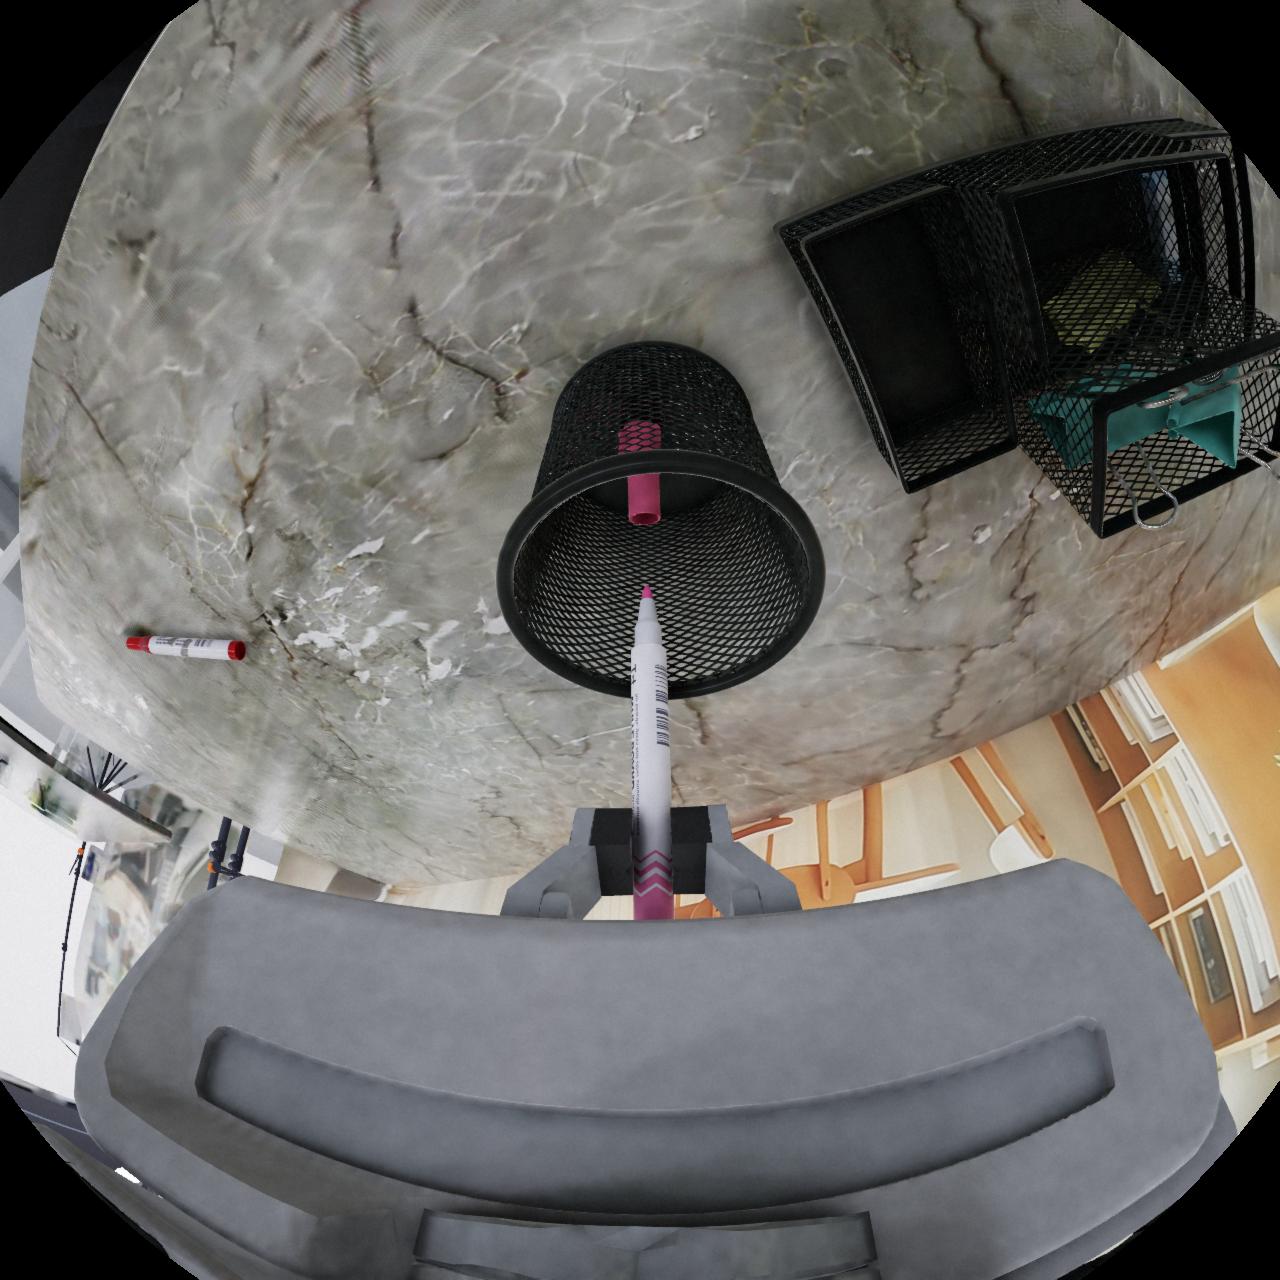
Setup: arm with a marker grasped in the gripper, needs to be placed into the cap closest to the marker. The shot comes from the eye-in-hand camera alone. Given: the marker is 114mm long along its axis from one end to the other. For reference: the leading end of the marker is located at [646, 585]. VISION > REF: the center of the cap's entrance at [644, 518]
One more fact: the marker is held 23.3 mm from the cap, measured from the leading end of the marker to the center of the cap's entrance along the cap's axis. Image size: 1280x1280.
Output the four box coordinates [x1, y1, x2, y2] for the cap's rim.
[631, 513, 658, 524]
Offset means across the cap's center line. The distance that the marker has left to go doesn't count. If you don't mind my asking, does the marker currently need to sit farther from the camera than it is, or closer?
closer
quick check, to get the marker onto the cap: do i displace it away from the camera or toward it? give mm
toward the camera, 1.5 mm
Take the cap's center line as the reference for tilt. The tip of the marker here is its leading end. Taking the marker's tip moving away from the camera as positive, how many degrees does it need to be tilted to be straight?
-17°
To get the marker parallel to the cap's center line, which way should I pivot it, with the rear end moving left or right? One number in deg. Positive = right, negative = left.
0
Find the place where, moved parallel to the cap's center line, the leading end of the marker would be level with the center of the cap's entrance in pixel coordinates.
[644, 520]
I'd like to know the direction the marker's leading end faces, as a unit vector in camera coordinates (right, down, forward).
[-0.01, -0.88, 0.47]
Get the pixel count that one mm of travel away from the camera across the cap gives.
1.2
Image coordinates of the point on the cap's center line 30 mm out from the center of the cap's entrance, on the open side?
[647, 603]
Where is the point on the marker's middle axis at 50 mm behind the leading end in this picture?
[650, 731]
